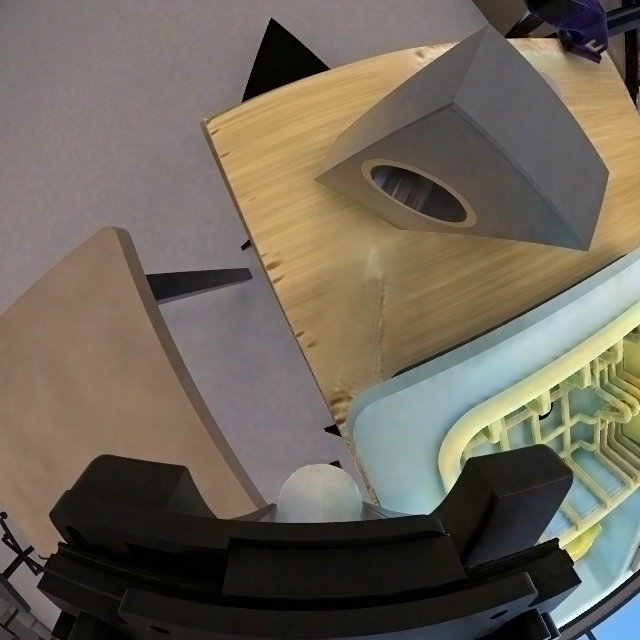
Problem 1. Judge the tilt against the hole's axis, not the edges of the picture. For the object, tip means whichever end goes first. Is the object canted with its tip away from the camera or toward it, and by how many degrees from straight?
Tip toward the camera, 13°

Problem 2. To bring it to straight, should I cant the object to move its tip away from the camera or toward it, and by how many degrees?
Tip away from the camera, 13°

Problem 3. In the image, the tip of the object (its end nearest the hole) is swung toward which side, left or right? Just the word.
left

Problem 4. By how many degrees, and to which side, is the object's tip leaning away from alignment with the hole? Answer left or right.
21 degrees, left

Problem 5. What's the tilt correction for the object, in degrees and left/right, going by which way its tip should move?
21° right

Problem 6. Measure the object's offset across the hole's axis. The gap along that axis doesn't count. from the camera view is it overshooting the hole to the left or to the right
to the right

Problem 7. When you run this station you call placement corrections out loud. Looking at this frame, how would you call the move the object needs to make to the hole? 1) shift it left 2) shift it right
1

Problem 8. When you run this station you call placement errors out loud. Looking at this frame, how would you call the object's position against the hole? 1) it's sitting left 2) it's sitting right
2
